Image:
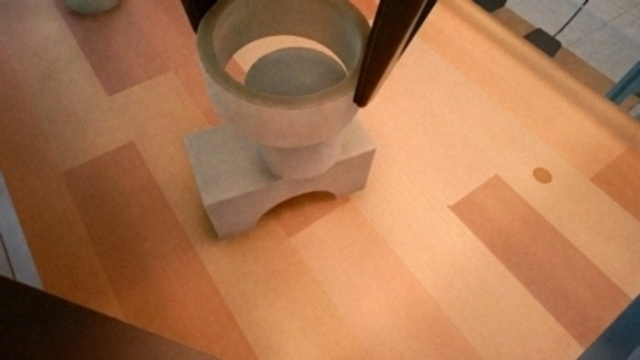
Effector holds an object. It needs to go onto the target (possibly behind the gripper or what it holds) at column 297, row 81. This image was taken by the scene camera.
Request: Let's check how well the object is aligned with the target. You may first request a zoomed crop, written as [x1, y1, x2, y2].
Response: [150, 0, 430, 280]
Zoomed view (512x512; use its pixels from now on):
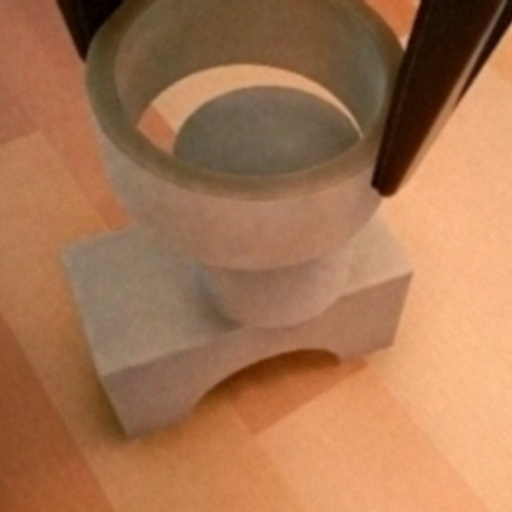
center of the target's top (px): (269, 149)
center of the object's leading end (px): (250, 150)
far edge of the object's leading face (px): (249, 48)
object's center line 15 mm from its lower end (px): (252, 68)
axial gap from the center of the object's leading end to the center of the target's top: 3 mm
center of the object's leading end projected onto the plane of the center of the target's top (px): (251, 166)

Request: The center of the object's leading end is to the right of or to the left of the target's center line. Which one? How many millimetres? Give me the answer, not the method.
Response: left, 3 mm

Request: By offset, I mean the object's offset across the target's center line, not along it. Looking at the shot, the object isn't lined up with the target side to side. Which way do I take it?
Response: Right

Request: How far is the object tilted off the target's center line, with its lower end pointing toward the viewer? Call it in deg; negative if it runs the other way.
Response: -5

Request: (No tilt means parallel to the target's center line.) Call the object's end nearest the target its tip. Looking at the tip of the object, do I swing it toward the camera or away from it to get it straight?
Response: Toward

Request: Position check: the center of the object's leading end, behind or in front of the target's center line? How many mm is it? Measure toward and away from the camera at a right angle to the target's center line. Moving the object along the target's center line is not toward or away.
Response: in front, 4 mm

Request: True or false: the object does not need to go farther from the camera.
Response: False
